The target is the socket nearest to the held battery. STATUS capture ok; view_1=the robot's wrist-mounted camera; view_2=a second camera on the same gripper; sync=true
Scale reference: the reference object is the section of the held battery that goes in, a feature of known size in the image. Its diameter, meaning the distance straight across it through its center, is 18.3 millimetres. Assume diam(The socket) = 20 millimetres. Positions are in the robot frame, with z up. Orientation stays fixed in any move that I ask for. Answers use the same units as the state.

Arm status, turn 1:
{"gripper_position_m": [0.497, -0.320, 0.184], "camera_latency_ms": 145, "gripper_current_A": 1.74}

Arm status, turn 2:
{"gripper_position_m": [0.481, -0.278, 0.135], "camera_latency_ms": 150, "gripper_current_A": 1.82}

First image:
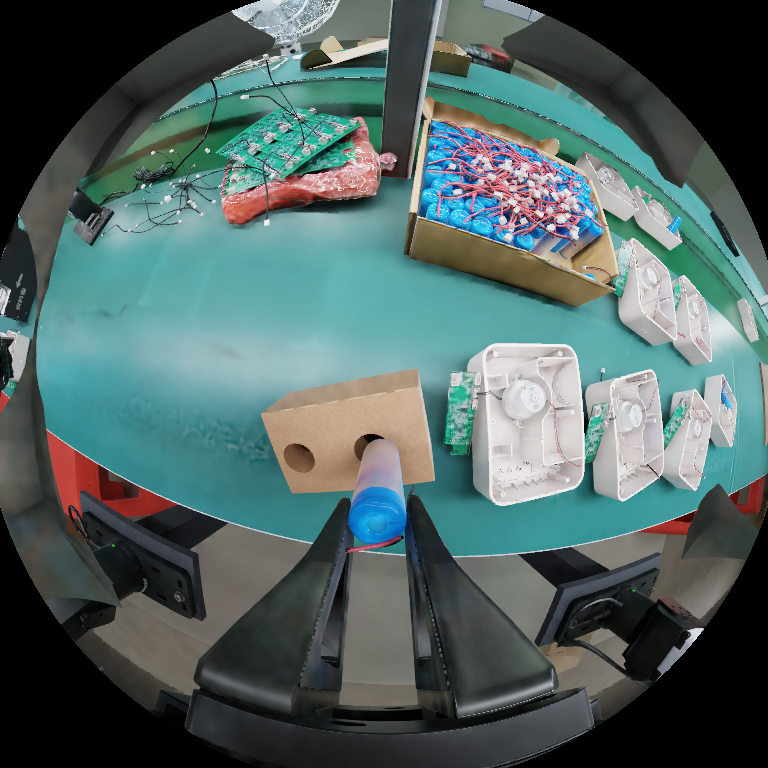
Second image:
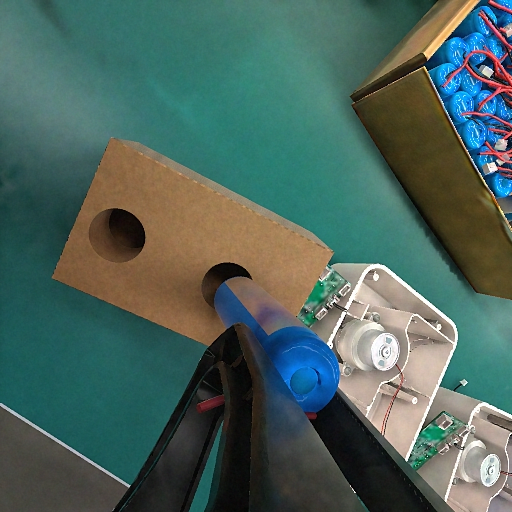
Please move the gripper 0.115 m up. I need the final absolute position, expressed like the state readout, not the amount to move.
[0.481, -0.278, 0.250]
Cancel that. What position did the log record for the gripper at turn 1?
[0.497, -0.320, 0.184]
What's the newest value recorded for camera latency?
150 ms
